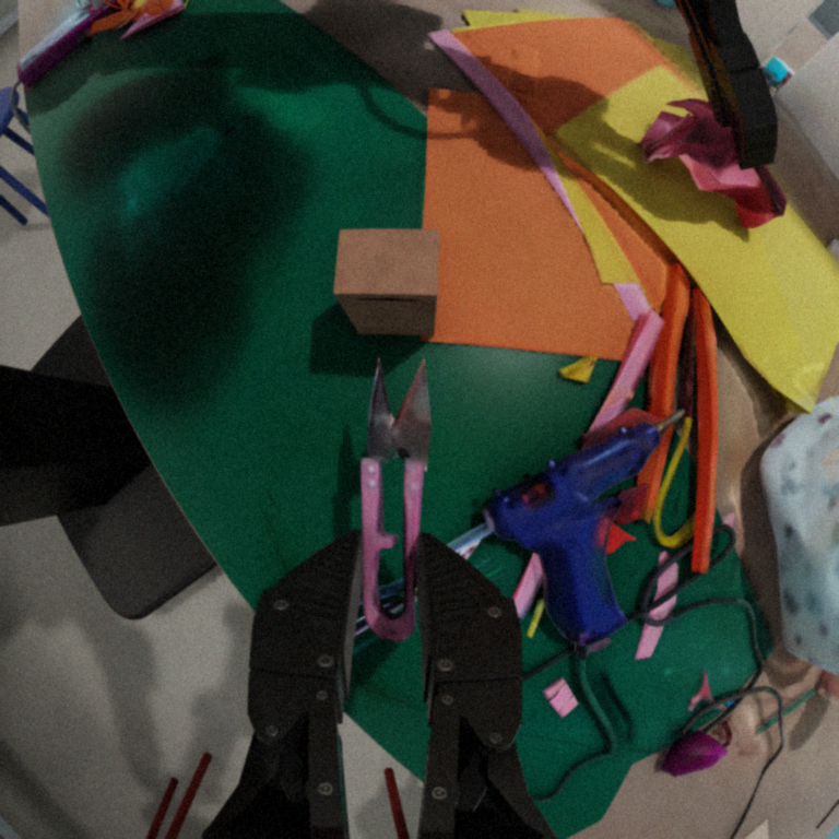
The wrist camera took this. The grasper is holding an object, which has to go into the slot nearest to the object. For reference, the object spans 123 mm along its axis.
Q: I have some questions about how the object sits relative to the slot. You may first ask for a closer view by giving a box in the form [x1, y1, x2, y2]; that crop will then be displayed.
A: [190, 260, 570, 640]
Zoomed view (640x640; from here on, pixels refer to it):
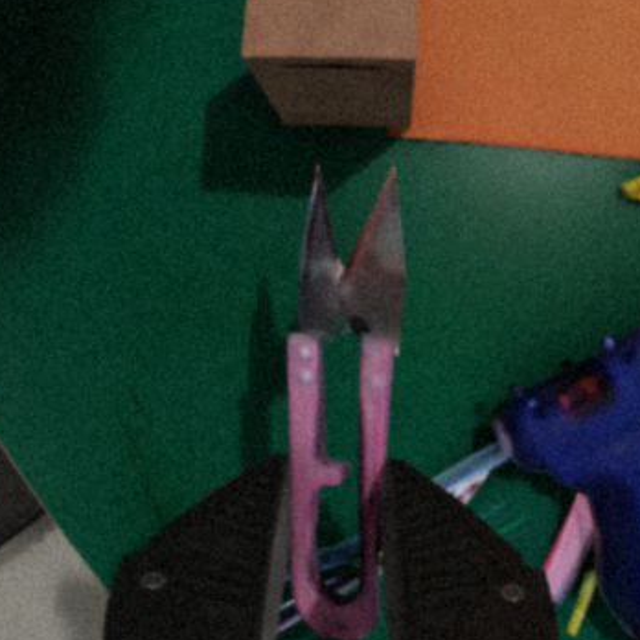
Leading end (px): (355, 163)
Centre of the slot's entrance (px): (333, 66)
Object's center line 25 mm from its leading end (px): (351, 264)
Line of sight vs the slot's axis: 71°
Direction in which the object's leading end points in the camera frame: [0.03, -1.00, 0.05]
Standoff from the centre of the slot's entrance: 2.59 cm
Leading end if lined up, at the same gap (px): (328, 164)
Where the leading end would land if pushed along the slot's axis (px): (359, 65)
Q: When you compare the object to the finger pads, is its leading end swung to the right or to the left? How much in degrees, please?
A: 0°
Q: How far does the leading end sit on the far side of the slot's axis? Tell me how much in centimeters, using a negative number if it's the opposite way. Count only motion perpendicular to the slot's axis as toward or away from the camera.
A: -0.16
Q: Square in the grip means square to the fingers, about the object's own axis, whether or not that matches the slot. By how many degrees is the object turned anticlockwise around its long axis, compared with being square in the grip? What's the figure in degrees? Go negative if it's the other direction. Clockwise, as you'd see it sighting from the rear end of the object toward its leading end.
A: 15
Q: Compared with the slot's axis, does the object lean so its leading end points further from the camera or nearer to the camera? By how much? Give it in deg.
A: 0°
